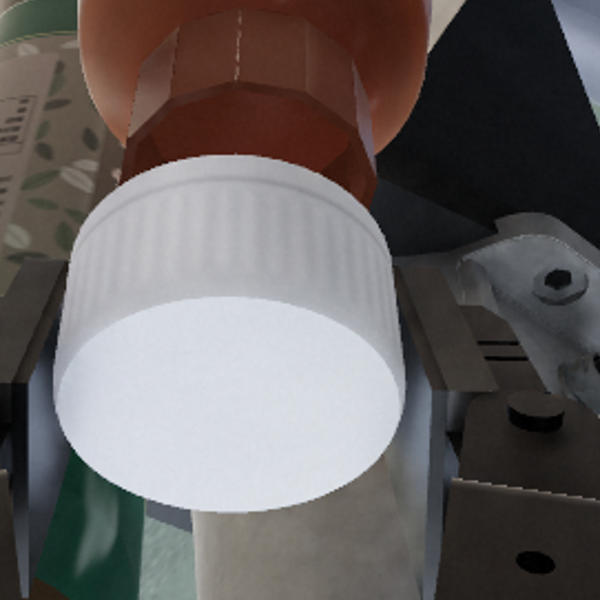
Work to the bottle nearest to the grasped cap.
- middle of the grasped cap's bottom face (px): (231, 266)
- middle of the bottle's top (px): (246, 187)
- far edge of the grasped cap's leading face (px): (226, 369)
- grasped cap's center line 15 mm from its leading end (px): (229, 368)
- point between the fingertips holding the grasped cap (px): (230, 354)
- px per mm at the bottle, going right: 7.8
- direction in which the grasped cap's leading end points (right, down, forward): [0.01, -0.56, 0.83]
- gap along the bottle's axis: 10.3 mm
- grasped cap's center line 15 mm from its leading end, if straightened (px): (226, 361)
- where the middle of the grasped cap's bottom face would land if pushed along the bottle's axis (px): (234, 211)
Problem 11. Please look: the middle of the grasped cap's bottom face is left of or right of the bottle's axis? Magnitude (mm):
1.4 mm left
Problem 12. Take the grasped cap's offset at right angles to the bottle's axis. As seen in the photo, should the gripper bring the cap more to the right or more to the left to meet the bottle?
It should bring it more to the right.
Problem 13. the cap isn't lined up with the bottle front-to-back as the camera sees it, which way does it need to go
forward, toward the camera
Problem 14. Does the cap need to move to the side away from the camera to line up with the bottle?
No
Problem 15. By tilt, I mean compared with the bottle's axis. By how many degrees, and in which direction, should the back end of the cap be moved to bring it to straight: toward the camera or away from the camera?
4°, toward the camera
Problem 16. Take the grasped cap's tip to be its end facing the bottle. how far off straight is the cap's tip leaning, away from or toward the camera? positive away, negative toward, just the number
-4°
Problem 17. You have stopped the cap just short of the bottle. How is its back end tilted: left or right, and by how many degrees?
Right, 2°
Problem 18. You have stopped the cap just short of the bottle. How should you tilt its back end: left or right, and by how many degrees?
Left, 2°
